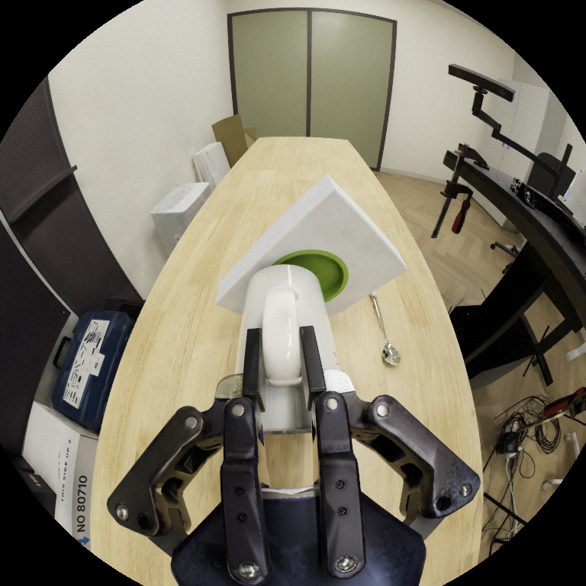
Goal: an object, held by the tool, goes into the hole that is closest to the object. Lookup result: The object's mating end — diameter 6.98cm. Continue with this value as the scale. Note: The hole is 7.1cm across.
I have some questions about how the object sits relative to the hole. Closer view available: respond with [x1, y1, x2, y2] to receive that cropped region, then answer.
[150, 200, 400, 450]
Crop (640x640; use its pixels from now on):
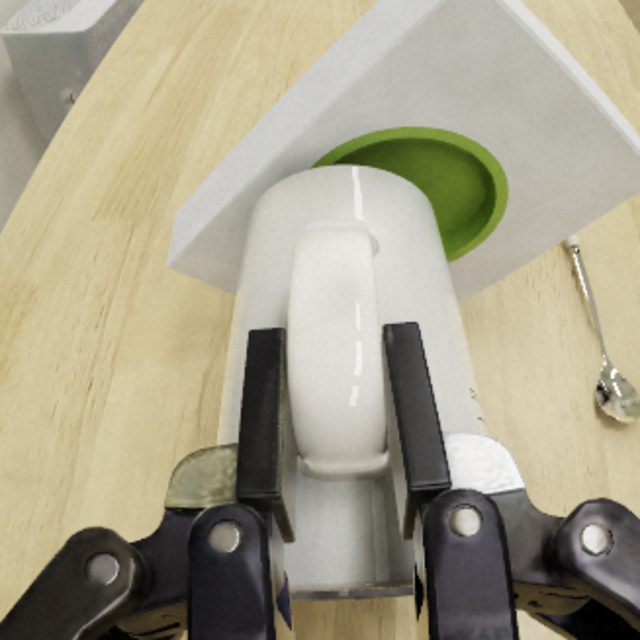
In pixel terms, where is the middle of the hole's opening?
x=401, y=211
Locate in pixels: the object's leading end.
x=342, y=226
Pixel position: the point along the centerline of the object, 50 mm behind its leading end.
x=347, y=348
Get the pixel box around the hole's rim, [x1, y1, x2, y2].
[305, 138, 495, 268]
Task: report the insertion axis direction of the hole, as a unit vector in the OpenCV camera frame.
[-0.08, -0.77, 0.63]
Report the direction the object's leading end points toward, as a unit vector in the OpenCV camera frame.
[-0.06, -0.80, 0.60]
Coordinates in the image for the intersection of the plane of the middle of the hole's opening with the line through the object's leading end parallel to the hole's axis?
x=341, y=222
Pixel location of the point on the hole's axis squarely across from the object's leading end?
x=402, y=215
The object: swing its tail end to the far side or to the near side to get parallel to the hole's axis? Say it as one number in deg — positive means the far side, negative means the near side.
-2
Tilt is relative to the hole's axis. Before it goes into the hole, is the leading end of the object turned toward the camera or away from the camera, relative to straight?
toward
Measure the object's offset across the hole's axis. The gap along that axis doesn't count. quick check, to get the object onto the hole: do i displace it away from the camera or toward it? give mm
toward the camera, 2.3 mm
